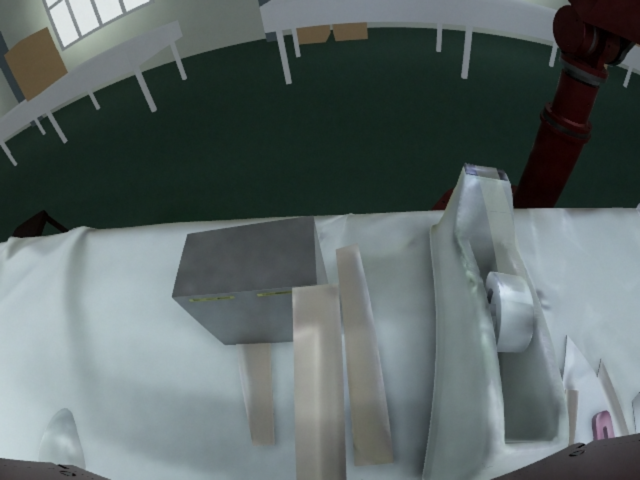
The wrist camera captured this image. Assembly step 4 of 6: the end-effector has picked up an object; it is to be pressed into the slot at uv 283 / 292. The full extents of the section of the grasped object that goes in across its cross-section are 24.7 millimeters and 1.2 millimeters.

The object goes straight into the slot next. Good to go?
Not yet. Tilt the object's tail end 6° to the near side, pivoting on its leading end. Roll it 5° counterclockwise, as seen from its tail end. Shift the object 17.7 mm left and 13.4 mm to the far side. Then push it straight in.

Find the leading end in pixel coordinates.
(315, 284)

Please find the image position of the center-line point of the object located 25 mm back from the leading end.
(317, 329)

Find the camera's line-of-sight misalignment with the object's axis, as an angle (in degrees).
66

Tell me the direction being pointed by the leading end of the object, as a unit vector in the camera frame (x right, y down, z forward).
[-0.05, -0.84, 0.54]

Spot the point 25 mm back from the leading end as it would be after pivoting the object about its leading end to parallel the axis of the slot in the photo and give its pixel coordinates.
(317, 327)

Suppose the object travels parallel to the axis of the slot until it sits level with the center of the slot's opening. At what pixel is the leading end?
(314, 280)

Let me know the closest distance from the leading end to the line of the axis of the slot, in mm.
22.2
